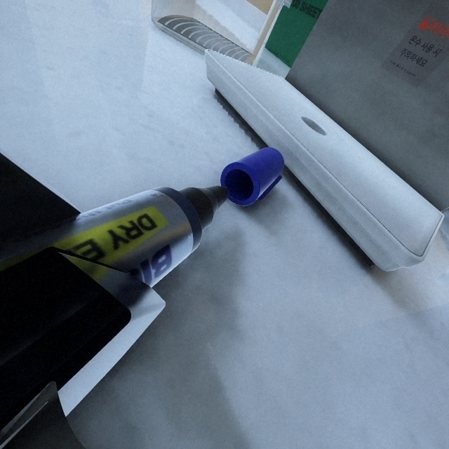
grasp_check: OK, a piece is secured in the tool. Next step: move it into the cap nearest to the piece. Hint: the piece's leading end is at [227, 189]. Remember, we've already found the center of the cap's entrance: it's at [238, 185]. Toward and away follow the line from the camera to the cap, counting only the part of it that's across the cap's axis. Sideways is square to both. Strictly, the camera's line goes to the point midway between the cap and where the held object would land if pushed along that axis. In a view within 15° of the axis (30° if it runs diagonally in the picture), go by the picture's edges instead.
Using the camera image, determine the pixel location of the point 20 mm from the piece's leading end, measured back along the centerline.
[196, 207]
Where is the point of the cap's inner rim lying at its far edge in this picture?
[228, 192]
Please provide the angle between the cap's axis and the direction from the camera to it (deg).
36
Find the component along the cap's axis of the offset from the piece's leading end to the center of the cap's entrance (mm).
9.1
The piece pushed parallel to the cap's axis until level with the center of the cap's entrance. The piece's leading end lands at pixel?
[239, 181]
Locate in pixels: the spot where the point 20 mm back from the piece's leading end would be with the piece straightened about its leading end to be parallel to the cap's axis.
[193, 213]
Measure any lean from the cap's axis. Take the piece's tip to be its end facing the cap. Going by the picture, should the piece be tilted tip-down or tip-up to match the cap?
tip-up
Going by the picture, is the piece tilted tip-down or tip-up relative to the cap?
tip-down
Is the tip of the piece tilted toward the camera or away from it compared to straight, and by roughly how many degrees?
Away from the camera, 7°
